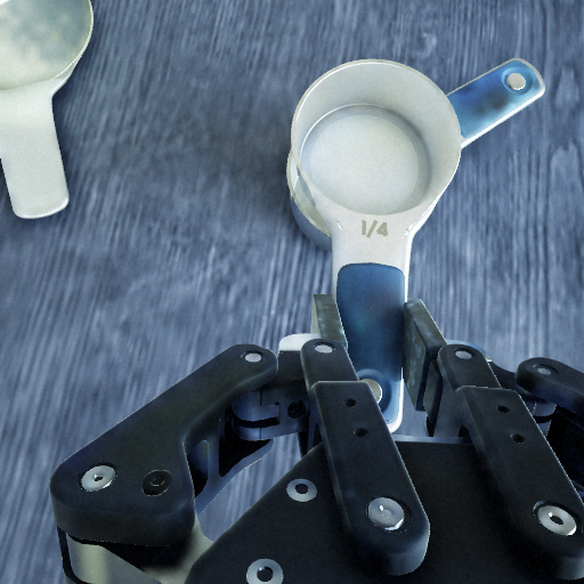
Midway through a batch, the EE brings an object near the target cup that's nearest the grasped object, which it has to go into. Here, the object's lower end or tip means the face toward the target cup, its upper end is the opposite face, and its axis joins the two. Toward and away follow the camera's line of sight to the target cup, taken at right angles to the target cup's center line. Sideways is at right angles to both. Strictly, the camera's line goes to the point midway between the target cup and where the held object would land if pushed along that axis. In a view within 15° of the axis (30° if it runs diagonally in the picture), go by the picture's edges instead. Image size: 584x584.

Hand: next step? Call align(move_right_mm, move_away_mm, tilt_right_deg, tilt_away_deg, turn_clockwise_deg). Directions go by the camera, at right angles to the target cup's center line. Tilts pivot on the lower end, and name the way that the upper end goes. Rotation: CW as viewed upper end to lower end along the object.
align(0.7, 5.1, 1, 5, 0)
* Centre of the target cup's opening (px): [362, 173]
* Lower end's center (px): [364, 166]
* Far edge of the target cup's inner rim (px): [390, 116]
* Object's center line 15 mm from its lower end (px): [371, 149]
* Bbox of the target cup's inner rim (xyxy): [291, 109, 432, 241]
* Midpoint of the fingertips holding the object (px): [364, 321]
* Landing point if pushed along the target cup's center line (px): [356, 182]
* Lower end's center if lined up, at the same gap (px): [370, 156]
